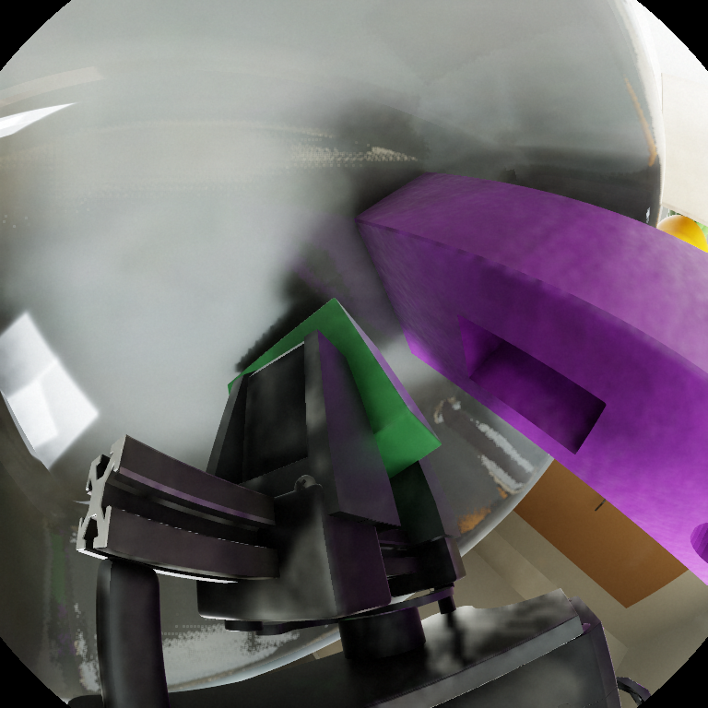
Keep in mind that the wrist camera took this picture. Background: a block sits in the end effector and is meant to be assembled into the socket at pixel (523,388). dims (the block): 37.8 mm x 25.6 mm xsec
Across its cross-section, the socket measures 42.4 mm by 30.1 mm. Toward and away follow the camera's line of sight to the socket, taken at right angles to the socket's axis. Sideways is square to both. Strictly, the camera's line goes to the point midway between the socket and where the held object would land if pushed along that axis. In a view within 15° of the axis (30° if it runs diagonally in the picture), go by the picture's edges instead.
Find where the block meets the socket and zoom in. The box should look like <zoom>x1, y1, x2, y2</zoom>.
<zoom>210, 140, 650, 580</zoom>
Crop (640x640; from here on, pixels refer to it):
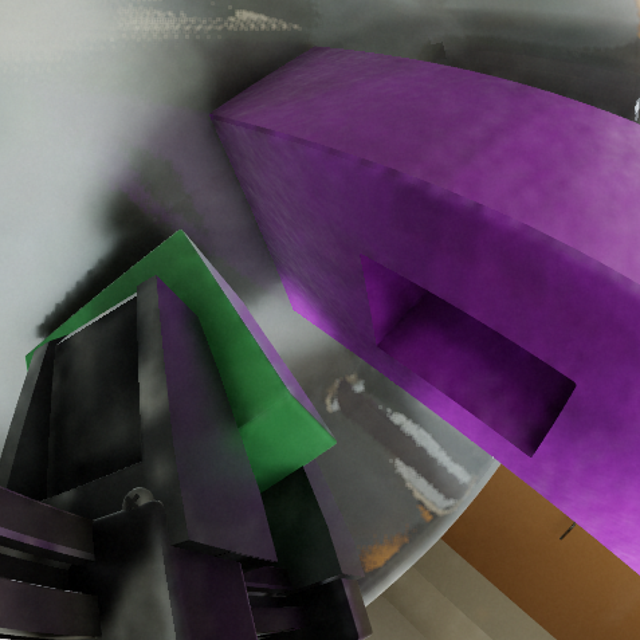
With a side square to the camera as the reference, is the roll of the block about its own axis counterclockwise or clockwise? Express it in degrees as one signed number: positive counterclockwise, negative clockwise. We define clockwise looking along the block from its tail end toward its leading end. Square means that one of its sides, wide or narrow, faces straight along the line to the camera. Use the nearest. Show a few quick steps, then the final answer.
Across its leading end, its midline runs from [214, 267] to [318, 422]
Square to the camera, that would run from [192, 244] to [325, 424]
So it's rolled about 36° counterclockwise
Answer: 36
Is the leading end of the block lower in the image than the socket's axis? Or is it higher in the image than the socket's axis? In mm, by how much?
27.6 mm higher
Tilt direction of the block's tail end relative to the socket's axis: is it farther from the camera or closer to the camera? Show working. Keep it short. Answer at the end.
If it were straight, the block would be seen about 79° from end-on
It's seen about 93° from end-on
Its tail end leans 93 - 79 = 14° farther from the camera, so its leading end points closer to the camera
Answer: farther
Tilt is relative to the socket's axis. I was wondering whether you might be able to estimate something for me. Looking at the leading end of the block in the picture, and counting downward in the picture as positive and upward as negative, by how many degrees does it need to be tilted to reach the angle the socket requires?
-8°
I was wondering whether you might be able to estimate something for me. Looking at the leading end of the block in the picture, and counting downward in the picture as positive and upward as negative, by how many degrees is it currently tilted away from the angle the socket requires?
+8°
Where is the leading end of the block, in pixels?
[259, 333]
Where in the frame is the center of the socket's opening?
[455, 361]
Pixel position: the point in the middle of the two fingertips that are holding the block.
[174, 360]
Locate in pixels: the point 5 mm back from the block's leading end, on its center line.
[235, 351]
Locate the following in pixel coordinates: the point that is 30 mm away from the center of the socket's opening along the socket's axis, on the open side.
[340, 487]
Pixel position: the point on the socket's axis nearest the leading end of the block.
[373, 454]
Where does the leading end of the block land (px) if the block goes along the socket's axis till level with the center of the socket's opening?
[349, 250]
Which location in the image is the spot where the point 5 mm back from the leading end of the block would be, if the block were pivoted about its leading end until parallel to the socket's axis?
[237, 353]
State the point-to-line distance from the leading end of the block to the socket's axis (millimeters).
27.7
